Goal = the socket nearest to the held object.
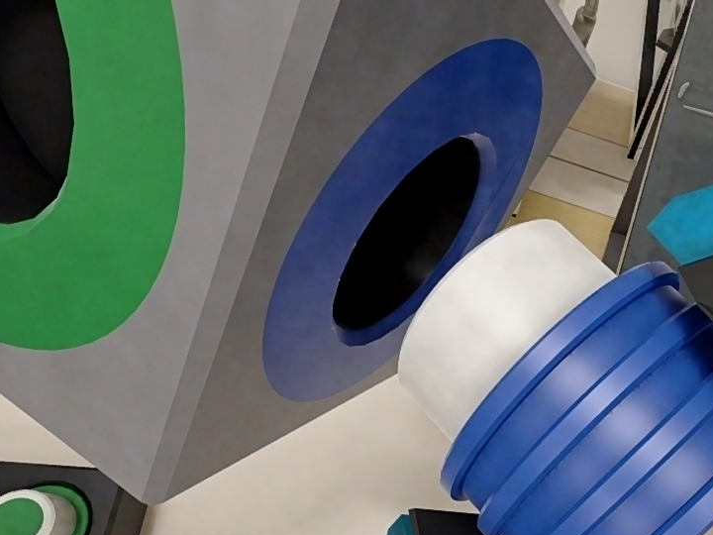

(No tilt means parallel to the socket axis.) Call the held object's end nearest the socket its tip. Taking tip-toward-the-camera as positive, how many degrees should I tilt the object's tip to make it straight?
12.8 degrees
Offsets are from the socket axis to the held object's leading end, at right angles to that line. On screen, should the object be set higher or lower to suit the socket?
higher
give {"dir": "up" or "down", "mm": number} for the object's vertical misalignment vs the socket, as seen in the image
{"dir": "down", "mm": 1}
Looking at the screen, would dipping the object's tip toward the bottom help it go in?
Yes
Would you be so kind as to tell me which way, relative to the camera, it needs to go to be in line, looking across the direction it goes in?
Away from the camera
